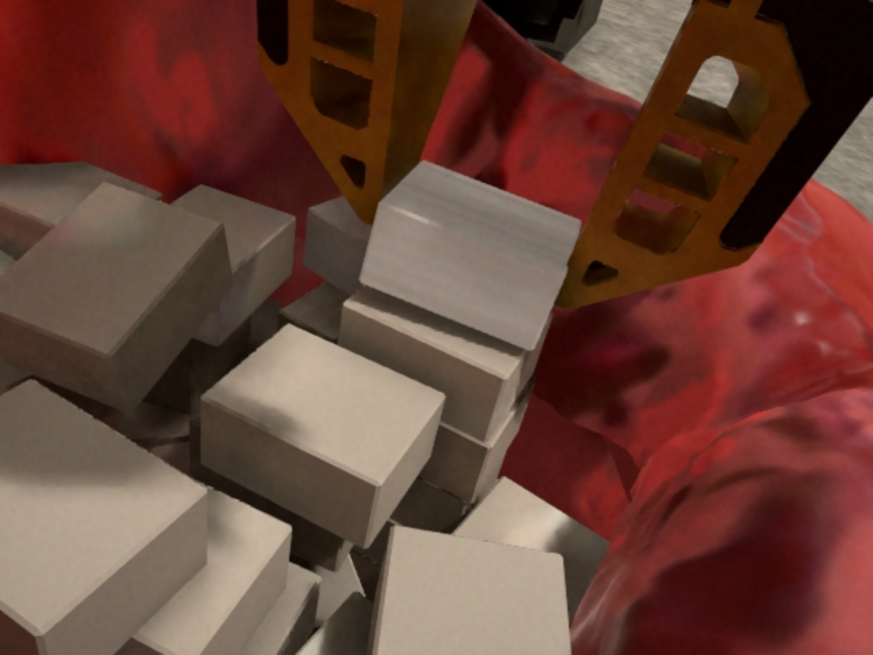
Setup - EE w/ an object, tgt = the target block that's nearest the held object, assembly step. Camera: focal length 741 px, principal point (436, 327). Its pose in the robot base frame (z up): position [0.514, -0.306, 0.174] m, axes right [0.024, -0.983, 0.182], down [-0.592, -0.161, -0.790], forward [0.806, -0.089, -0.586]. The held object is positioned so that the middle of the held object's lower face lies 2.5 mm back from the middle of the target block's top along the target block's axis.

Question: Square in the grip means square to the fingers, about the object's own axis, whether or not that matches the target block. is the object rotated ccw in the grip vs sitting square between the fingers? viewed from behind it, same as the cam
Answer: yes

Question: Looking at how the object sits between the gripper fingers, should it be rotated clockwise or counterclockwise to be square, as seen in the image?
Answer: Clockwise

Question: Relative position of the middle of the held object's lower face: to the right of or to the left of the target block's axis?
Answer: right

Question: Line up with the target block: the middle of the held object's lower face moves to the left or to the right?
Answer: left

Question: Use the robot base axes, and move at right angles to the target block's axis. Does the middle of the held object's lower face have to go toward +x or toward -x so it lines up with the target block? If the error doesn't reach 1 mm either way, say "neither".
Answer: -x

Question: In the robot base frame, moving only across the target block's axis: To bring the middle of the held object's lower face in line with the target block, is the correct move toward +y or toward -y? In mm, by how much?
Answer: +y, 1.4 mm

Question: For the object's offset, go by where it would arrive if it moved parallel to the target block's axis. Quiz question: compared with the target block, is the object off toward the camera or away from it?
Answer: Away from it

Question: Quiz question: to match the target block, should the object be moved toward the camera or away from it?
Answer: Toward it

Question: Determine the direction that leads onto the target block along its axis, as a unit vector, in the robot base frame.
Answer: [0.00, 0.00, -1.00]

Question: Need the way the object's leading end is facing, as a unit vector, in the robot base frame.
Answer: [-0.04, 0.09, -0.99]

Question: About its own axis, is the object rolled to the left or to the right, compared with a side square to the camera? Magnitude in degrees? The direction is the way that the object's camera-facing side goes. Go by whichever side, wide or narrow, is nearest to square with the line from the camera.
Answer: left, 5.2 deg

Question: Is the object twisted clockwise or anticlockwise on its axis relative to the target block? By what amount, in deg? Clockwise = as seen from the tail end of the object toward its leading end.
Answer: anticlockwise, 9.6 deg

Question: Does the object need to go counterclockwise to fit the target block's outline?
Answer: No

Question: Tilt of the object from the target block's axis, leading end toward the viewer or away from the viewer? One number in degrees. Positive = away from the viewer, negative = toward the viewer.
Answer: -3.2

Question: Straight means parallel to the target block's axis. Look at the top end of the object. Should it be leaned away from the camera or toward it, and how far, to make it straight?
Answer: Toward the camera, 3.2 degrees

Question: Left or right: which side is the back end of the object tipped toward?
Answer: Right

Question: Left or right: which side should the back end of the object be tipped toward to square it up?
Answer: Left

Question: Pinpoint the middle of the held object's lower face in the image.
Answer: (461, 287)

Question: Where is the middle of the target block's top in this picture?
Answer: (452, 306)

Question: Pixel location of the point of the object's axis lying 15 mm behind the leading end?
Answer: (483, 222)

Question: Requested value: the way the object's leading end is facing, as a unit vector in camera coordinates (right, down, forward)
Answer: [-0.27, 0.80, 0.54]

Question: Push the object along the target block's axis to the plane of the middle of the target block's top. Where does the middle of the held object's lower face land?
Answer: (458, 297)
